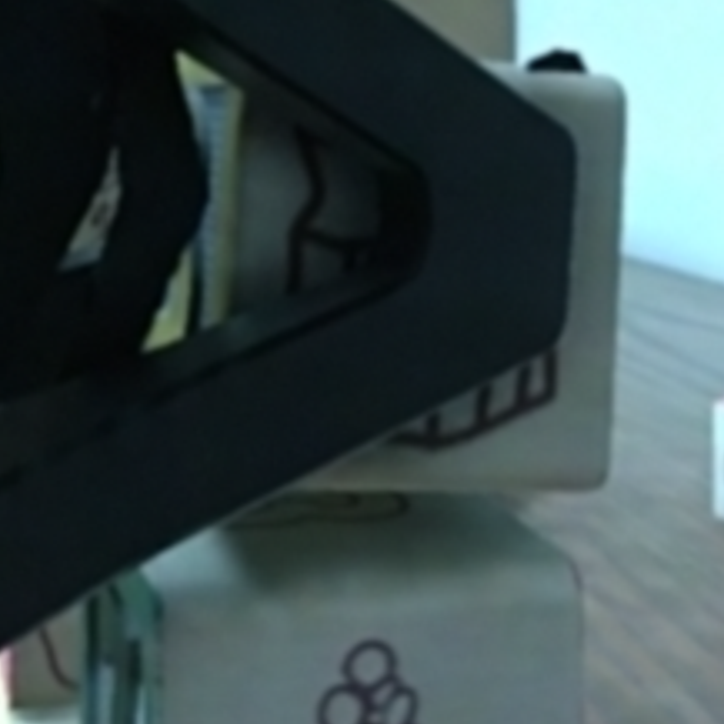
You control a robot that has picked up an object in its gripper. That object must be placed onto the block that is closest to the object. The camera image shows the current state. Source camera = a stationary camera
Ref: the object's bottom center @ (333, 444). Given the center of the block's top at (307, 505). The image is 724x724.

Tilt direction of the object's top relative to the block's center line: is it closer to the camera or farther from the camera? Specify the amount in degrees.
3 degrees farther
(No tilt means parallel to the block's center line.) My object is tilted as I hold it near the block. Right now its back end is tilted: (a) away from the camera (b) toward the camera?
a
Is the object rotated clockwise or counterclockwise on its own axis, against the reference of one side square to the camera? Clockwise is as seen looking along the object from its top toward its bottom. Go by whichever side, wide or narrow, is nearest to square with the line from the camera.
Counterclockwise
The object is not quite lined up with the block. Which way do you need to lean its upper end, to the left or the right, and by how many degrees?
To the left, 4°
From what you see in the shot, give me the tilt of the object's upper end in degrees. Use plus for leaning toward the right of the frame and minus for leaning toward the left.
4°
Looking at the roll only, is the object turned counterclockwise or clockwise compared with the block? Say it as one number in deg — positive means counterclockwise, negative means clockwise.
3
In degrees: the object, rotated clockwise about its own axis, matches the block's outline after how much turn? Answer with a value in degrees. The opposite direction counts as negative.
3
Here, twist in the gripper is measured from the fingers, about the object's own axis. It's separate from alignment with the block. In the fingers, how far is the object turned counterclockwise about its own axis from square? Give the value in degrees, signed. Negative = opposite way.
-8
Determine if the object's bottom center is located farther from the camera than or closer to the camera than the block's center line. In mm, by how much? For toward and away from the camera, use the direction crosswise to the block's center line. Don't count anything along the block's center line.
1 mm farther
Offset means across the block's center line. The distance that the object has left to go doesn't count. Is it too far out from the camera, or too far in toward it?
Too far out from the camera, 1 mm.
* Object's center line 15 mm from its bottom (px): (347, 249)
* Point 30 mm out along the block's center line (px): (308, 112)
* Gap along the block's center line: 4 mm
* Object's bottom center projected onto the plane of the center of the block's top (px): (333, 500)
